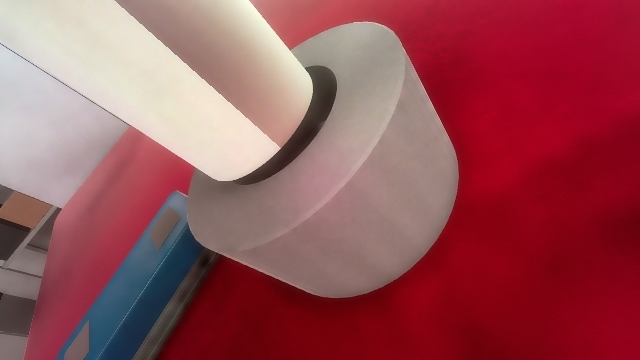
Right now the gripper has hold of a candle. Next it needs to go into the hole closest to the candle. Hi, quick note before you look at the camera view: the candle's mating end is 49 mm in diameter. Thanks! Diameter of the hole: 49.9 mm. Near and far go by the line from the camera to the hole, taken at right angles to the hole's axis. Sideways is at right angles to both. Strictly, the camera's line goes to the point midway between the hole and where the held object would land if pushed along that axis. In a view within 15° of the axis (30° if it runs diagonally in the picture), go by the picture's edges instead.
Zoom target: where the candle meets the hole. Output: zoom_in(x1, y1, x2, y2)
zoom_in(100, 0, 440, 340)
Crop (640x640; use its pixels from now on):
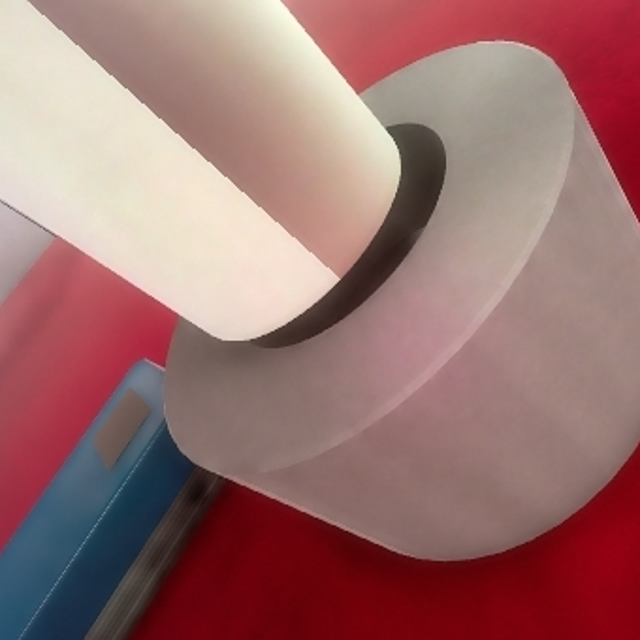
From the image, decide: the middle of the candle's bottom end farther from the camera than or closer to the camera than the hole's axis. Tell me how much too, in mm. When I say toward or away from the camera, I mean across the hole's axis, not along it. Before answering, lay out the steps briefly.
Leading end at (300, 235), hole at (329, 228)
Gap along the axis ≈ 0.8 mm
Pushed straight in, it lands at (303, 237)
Its miss has a component of 13.6 px farther from the camera
Scale that way ≈ 2.36 px/mm
Offset = 13.6 / 2.36 = 5.8 mm
Answer: farther, 5.8 mm
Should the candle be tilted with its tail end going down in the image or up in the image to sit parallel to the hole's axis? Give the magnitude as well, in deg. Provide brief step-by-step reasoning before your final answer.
Leading end at (300, 235)
30 mm back along its center line: (160, 108)
If it were straight, that would be at (159, 111)
The difference has a component of 2.5 px up in the image
At about 6.56 px/mm, that's 2.5 / 6.56 = 0.4 mm
Its tail end leans asin(0.4 / 30) = 1° that way, so its leading end points down in the image
Answer: down, 1 degree
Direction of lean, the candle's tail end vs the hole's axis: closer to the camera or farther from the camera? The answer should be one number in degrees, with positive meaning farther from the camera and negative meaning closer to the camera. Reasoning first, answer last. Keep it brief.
If it were straight, the candle would be seen about 66° from end-on
It's seen about 68° from end-on
Its tail end leans 68 - 66 = 2° farther from the camera, so its leading end points closer to the camera
Answer: 2
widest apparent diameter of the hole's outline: 281 px
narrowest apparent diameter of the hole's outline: 128 px
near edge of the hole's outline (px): (388, 278)
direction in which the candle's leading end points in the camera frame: [0.59, 0.53, 0.61]
